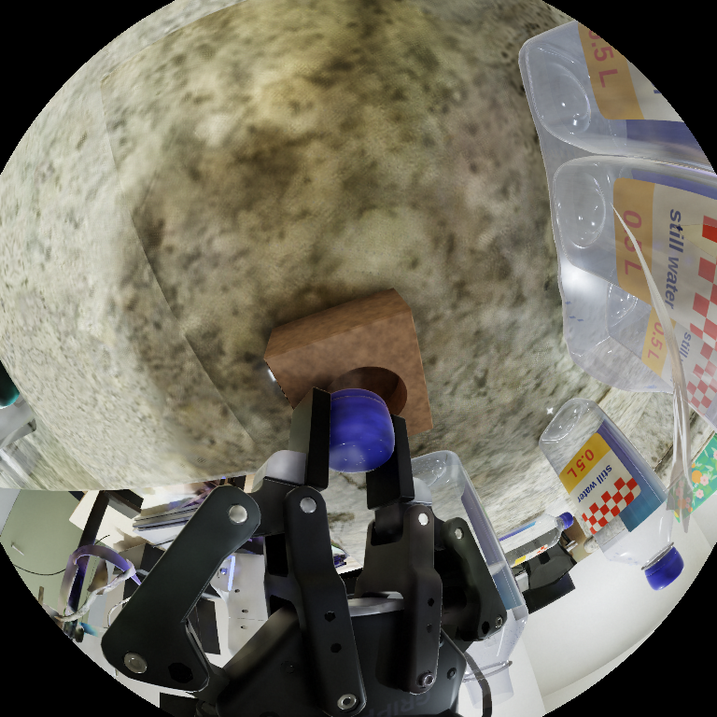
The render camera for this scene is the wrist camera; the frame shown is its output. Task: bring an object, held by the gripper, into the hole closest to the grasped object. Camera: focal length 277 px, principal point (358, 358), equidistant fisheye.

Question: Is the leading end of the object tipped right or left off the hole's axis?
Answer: Right

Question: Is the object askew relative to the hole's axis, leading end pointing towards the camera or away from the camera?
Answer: Towards

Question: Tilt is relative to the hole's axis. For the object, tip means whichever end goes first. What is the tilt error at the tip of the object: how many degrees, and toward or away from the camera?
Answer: 8.3° toward the camera
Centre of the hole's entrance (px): (365, 401)
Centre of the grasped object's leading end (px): (351, 410)
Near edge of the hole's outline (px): (359, 366)
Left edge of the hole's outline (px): (324, 409)
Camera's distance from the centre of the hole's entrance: 11.9 cm
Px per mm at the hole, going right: 2.3
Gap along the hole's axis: 0.43 cm
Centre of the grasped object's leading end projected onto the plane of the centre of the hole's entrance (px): (350, 403)
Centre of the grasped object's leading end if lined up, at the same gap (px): (367, 408)
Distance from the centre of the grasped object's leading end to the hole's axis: 0.68 cm
